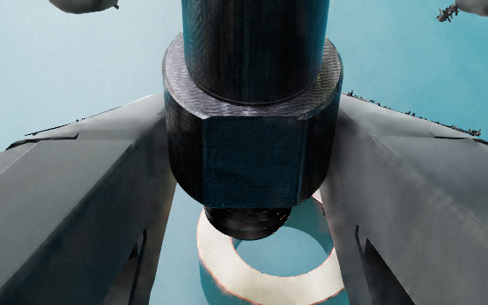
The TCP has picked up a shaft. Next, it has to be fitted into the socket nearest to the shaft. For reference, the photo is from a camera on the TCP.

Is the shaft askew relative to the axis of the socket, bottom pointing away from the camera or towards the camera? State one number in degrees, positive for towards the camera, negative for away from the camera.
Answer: 1
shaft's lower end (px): (246, 209)
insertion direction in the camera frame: [-0.03, 0.72, 0.70]
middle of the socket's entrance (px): (283, 229)
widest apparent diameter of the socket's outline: 105 px
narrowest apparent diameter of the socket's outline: 88 px
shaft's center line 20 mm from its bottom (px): (249, 104)
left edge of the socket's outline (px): (230, 227)
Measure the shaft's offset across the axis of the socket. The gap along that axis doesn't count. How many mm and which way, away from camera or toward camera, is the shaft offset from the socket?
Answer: 2 mm toward the camera.
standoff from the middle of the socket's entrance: 7 mm
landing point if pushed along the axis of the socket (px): (245, 238)
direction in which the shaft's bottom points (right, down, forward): [-0.05, 0.73, 0.68]
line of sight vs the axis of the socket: 35°
